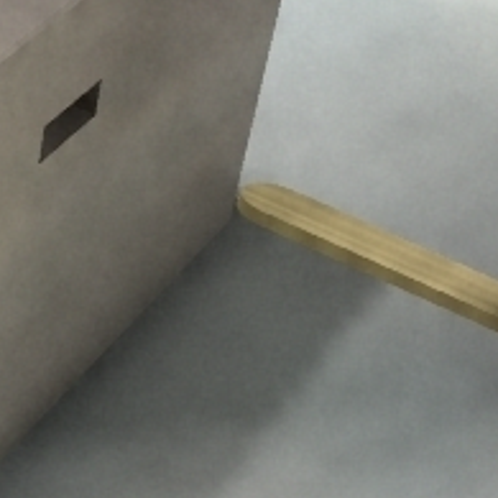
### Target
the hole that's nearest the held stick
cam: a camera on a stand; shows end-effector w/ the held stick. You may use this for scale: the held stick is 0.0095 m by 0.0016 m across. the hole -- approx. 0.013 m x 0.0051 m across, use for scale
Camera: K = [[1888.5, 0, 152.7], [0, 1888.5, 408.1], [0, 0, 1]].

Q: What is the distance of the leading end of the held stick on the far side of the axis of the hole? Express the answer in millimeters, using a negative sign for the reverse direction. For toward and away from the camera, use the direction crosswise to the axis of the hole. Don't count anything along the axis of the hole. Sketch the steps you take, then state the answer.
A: Leading end at [243, 192], hole at [70, 121]
Gap along the axis ≈ 21.7 mm
Pushed straight in, it lands at [77, 117]
Its miss has a component of 4.7 px away from the camera
Scale that way ≈ 3.13 px/mm
Offset = 4.7 / 3.13 = 1.5 mm
Final answer: +1.5

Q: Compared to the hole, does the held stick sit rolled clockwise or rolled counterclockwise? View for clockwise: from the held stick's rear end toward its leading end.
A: clockwise

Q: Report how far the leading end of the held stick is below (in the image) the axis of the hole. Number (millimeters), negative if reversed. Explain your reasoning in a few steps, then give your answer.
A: Leading end at [243, 192], hole at [70, 121]
Gap along the axis ≈ 21.7 mm
Pushed straight in, it lands at [77, 117]
Its miss has a component of 5.5 px up in the image
Scale that way ≈ 8.81 px/mm
Offset = 5.5 / 8.81 = 0.6 mm
Final answer: -0.6
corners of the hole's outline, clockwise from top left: [44, 126], [101, 78], [95, 115], [38, 164]
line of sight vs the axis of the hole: 69°
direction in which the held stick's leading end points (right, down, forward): [-0.86, -0.42, 0.28]
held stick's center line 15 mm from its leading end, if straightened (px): [363, 246]
